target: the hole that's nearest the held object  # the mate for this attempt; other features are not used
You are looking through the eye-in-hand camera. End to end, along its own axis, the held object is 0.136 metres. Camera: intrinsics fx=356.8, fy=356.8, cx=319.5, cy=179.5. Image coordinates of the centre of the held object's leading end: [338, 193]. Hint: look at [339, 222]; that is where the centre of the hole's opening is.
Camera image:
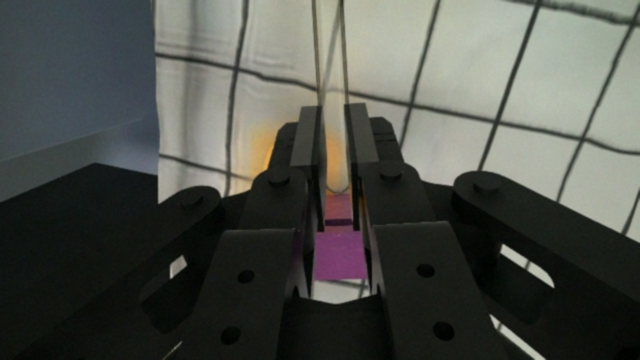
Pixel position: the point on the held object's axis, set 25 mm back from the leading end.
[334, 126]

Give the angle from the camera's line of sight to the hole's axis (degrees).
64

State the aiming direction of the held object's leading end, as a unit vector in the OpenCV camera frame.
[0.07, 0.92, 0.40]

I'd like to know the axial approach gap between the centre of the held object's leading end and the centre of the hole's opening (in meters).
0.0142

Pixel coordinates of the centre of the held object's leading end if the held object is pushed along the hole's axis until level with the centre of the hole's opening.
[340, 228]

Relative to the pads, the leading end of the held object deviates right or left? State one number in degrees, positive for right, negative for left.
0

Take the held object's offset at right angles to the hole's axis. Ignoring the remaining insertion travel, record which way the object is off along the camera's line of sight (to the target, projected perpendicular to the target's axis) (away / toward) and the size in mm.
Toward, 5.2 mm

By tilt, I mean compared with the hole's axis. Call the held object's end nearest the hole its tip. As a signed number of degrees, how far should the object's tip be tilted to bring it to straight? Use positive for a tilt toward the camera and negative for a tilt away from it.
+5°

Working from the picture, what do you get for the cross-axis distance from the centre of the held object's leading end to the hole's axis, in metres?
0.0052
